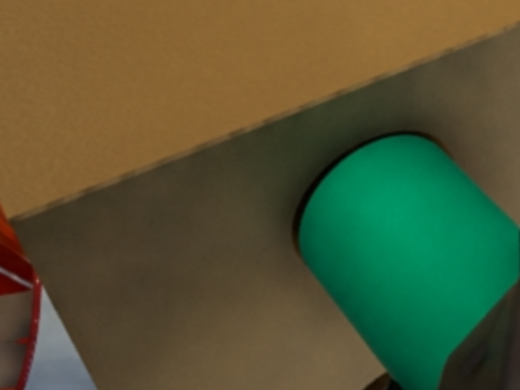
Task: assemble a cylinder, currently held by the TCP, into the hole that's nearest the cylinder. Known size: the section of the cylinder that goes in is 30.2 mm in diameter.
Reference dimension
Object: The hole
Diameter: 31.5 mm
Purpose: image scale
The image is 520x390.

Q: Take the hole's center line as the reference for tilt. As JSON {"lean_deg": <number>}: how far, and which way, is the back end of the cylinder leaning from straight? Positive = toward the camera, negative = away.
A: {"lean_deg": 2}
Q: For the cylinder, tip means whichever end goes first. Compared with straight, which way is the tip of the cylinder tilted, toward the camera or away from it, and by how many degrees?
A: Away from the camera, 2°
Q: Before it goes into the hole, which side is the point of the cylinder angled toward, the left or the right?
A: It's angled toward the left.
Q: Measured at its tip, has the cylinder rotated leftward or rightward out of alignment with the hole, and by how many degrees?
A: Leftward, 4°
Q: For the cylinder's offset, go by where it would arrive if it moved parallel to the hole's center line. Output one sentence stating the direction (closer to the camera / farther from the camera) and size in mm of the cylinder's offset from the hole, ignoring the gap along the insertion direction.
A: The cylinder is 2.2 mm closer to the camera.
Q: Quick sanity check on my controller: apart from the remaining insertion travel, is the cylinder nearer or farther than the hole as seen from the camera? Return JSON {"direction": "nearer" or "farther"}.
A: {"direction": "nearer"}
